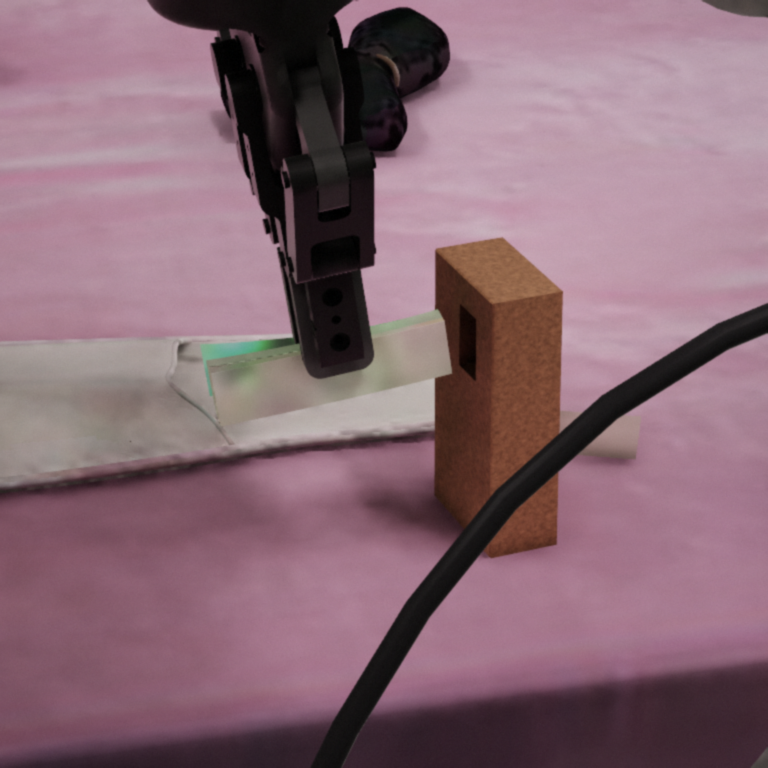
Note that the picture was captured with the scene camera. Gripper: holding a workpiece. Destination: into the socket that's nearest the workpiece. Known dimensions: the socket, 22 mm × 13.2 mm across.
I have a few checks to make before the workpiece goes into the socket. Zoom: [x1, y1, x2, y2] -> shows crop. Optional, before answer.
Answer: [190, 170, 500, 480]
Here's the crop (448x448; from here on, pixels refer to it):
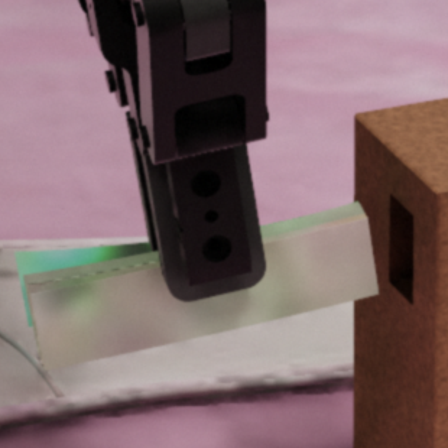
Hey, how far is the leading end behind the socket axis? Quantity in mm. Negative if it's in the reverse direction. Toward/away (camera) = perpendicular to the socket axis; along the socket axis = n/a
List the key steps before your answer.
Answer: Leading end at (368,247), socket at (401,249)
Gap along the axis ≈ 7.3 mm
Pushed straight in, it lands at (398,241)
Its miss has a component of 1.1 px away from the viewer
Scale that way ≈ 1.65 px/mm
Offset = 1.1 / 1.65 = 0.7 mm
Final answer: 0.7
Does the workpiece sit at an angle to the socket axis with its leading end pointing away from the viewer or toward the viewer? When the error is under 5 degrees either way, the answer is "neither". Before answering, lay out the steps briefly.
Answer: If it were straight, the workpiece would be seen about 69° from end-on
It's seen about 82° from end-on
Its back end leans 82 - 69 = 13° away from the viewer, so its leading end points toward the viewer
Final answer: toward
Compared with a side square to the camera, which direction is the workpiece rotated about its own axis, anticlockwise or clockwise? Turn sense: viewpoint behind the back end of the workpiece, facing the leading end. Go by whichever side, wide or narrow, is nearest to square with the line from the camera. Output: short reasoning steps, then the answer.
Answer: Across its leading end, its midline runs from (363,209) to (374,285)
Square to the camera, that would run from (359,205) to (378,289)
So it's rolled about 27° clockwise
Final answer: clockwise
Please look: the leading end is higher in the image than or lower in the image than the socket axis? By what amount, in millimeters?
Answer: 1.7 mm higher
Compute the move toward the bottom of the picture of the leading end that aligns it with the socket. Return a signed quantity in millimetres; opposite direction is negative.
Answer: 1.7
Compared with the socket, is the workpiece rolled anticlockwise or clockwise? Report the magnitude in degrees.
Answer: 1 degree anticlockwise
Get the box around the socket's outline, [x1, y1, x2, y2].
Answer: [389, 192, 413, 305]
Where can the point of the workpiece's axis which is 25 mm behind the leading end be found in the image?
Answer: (259,271)
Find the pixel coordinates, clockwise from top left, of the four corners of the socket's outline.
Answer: (389,192), (413,215), (412,305), (389,281)
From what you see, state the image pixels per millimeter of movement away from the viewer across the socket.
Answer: 1.6
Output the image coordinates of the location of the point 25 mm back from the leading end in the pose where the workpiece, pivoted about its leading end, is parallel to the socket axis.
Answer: (264,266)
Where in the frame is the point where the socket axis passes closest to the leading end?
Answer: (371,254)
